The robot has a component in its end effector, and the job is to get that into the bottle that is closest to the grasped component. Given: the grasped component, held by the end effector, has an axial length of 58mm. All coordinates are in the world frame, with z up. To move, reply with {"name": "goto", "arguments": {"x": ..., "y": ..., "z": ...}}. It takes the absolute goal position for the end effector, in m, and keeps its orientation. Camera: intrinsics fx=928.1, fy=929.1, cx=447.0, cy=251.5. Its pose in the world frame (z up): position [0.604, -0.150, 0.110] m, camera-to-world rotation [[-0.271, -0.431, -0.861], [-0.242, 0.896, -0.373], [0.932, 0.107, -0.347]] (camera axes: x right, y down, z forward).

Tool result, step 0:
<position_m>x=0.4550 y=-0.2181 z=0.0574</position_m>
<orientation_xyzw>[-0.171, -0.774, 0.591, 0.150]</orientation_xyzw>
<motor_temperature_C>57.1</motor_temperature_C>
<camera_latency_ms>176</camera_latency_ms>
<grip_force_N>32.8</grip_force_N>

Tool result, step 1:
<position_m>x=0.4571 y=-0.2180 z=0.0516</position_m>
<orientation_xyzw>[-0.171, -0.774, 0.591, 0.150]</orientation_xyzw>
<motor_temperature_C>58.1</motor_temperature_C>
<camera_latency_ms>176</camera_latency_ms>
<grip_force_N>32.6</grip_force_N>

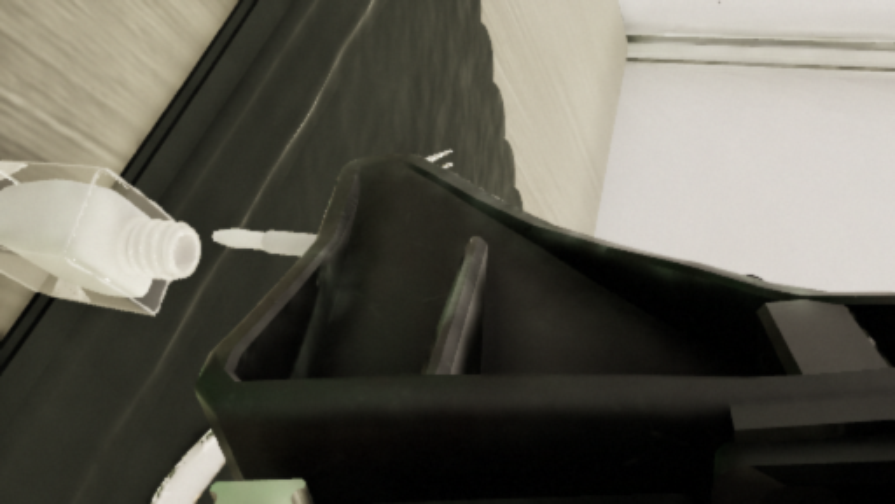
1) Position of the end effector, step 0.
x=0.4550 y=-0.2181 z=0.0574
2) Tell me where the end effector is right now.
x=0.4571 y=-0.2180 z=0.0516
